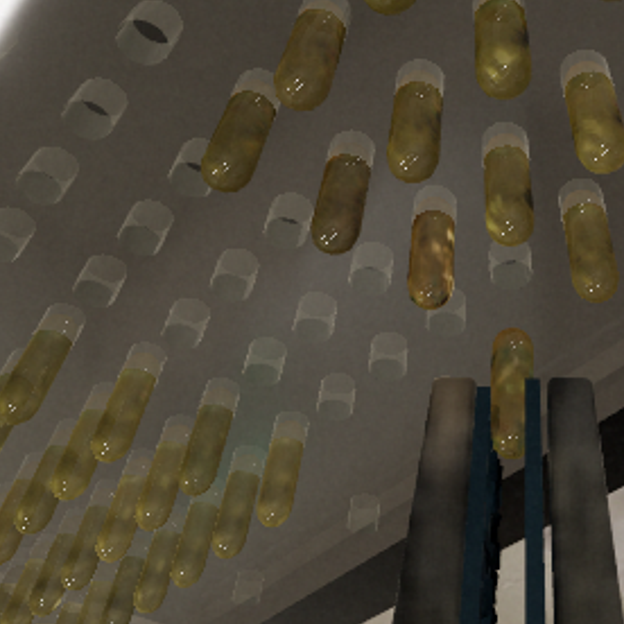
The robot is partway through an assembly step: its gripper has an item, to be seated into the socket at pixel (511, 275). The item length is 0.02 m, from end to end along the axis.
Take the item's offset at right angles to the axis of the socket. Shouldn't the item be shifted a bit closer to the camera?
Yes
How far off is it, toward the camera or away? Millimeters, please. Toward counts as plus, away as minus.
-5 mm
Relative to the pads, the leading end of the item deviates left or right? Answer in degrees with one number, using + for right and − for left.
0
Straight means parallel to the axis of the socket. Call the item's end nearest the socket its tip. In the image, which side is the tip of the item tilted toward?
Right
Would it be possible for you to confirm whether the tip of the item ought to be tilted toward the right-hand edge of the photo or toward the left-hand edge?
It ought to be tilted toward the left-hand edge.
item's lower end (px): [513, 331]
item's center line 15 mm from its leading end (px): [512, 424]
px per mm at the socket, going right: 6.6
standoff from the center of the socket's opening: 6 mm
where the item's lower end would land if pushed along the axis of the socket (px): [511, 299]
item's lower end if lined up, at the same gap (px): [513, 307]
